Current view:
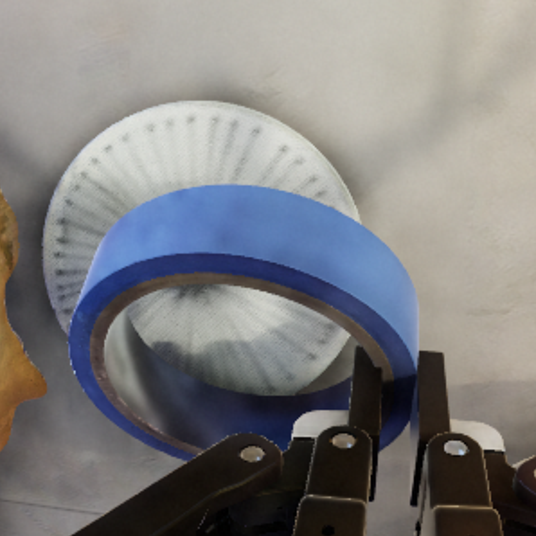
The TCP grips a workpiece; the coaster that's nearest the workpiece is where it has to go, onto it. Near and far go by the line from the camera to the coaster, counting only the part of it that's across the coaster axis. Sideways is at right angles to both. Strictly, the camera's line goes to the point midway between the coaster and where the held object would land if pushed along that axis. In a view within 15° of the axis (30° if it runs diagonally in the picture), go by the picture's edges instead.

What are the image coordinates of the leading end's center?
(251, 317)
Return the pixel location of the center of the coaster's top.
(196, 271)
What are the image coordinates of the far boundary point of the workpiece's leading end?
(199, 399)
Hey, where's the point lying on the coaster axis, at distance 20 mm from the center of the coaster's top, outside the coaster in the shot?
(183, 294)
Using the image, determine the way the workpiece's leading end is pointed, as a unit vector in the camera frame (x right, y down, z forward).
[0.09, -0.81, 0.58]
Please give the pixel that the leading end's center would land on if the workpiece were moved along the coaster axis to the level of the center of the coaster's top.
(260, 290)
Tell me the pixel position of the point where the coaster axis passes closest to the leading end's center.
(181, 296)
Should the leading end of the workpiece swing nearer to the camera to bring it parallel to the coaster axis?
no
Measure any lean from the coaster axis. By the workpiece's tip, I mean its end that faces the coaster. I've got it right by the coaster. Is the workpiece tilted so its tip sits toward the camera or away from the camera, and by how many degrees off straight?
Tip toward the camera, 24°
